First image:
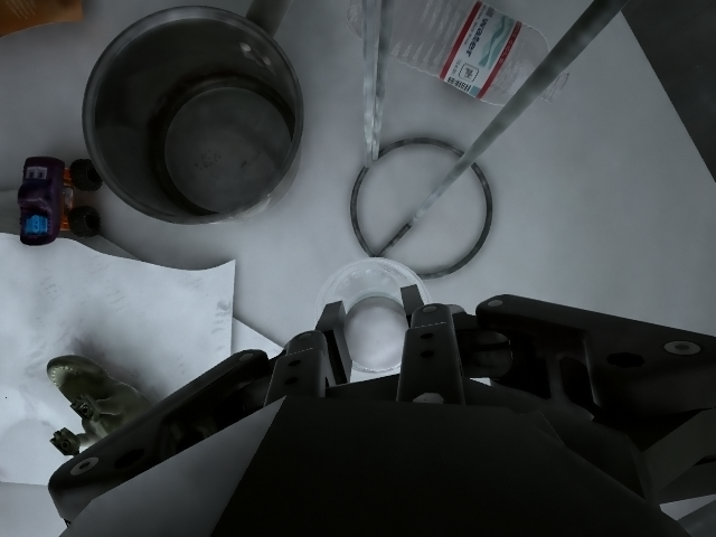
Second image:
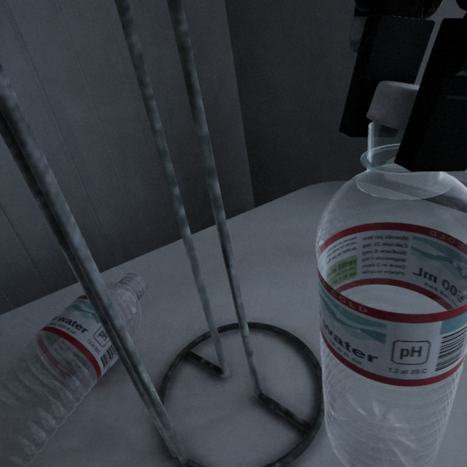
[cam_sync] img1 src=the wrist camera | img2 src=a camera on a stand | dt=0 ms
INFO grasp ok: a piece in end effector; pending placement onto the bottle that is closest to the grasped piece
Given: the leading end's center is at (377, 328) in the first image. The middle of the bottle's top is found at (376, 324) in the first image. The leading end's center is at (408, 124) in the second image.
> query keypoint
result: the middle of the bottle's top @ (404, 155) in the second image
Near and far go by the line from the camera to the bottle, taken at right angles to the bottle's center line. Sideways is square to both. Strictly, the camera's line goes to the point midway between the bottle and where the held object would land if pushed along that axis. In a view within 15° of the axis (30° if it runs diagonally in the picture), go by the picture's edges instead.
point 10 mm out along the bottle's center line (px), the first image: (378, 327)
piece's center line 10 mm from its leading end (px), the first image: (378, 338)
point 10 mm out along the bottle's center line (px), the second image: (407, 126)
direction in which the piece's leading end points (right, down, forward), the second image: [-0.14, 0.84, 0.52]
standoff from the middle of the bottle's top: 10 mm
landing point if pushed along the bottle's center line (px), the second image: (405, 155)
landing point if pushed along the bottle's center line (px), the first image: (376, 325)
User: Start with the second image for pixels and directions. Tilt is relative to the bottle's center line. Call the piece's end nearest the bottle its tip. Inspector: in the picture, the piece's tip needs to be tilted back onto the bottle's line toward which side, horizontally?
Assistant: Right
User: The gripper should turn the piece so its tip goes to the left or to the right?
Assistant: So the tip goes to the right.
